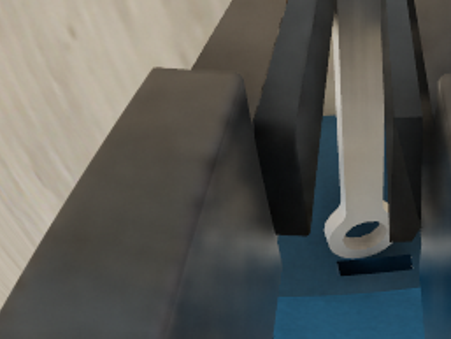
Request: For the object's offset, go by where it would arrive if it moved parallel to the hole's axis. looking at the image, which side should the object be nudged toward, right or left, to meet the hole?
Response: right

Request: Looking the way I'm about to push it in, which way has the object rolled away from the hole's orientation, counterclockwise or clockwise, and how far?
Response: Counterclockwise, 15°.

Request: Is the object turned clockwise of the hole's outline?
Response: No.

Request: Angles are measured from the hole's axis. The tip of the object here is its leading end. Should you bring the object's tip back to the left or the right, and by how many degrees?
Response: The right, 5°

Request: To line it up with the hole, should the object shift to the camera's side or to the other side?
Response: the camera's side

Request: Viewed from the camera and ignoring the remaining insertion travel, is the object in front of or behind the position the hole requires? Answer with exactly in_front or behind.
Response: behind

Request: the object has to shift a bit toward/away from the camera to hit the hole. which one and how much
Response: toward, 4 mm

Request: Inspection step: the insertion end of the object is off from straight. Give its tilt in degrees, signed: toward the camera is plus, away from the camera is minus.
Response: -4°
